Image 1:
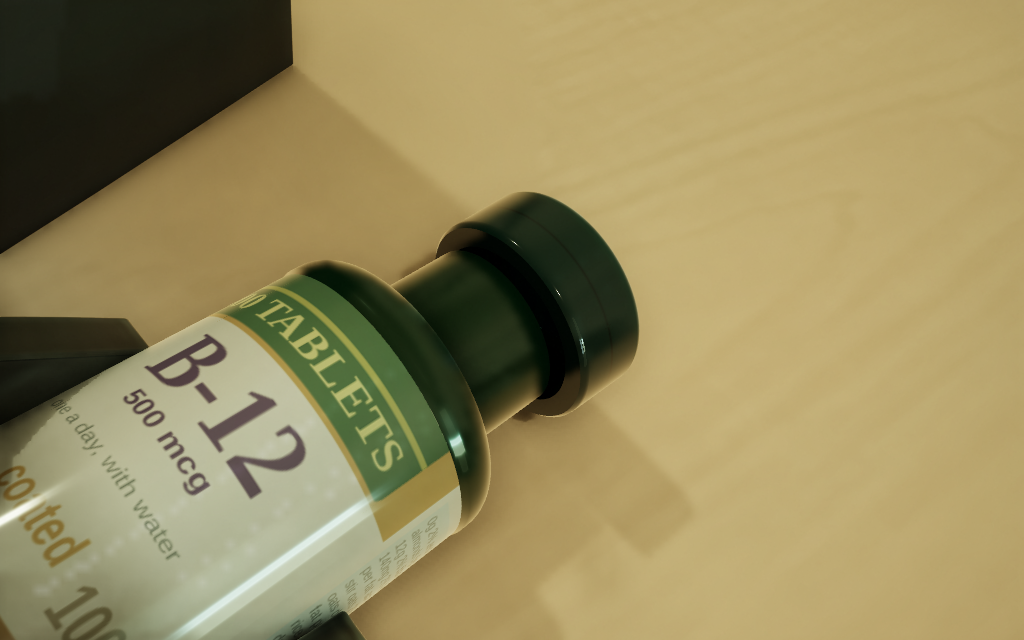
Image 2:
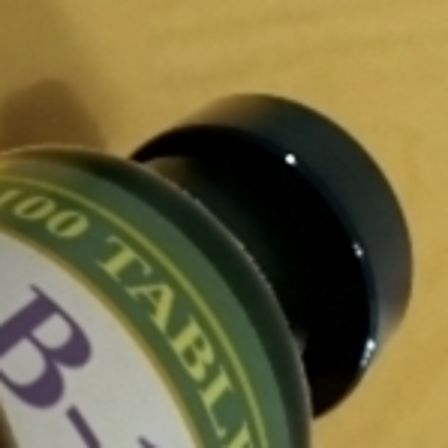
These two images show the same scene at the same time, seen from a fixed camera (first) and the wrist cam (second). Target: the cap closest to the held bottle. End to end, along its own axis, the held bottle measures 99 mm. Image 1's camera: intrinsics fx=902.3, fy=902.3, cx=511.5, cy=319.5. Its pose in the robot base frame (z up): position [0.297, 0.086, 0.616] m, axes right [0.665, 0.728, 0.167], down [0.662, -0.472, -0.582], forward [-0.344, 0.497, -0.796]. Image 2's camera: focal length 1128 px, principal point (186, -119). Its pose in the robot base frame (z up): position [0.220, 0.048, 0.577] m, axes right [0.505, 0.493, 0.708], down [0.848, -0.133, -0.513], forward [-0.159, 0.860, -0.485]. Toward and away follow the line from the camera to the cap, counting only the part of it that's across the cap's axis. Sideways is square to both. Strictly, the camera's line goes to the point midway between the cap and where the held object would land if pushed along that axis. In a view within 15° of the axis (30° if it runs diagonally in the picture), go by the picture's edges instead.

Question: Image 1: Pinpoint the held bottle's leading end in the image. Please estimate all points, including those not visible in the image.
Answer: (488, 327)
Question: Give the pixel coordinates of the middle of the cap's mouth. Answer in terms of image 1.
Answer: (503, 324)
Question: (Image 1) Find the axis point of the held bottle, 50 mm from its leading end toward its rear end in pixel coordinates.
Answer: (248, 482)
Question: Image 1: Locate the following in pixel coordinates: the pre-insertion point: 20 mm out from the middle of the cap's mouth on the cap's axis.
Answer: (415, 381)
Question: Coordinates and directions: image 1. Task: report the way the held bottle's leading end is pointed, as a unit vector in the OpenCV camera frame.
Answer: [0.72, -0.47, 0.51]
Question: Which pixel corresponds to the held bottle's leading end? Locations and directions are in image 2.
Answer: (198, 276)
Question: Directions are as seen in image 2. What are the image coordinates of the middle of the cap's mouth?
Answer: (224, 281)
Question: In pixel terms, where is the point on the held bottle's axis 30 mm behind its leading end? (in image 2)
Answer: (60, 404)
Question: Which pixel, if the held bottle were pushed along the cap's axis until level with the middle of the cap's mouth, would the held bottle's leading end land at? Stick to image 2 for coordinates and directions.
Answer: (203, 272)
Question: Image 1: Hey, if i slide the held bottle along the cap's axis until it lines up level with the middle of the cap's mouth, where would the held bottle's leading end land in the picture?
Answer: (493, 324)
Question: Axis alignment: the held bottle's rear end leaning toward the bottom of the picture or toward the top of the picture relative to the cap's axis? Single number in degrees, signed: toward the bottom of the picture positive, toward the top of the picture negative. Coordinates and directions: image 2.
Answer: +0.6
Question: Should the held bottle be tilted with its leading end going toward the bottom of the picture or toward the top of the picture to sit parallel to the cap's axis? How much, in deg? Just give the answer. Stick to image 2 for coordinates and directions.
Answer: Down, 0.6°
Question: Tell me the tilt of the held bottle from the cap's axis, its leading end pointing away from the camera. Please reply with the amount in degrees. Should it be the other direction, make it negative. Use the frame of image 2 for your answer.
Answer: +0.7
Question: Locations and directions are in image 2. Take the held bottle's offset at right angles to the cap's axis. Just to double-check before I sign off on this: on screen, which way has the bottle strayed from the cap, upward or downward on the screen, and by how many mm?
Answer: Upward, 2.5 mm
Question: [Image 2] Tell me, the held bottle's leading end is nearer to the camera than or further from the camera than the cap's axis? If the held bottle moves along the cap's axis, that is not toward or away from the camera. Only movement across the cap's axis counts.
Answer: Further
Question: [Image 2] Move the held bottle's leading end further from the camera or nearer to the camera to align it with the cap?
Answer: Nearer
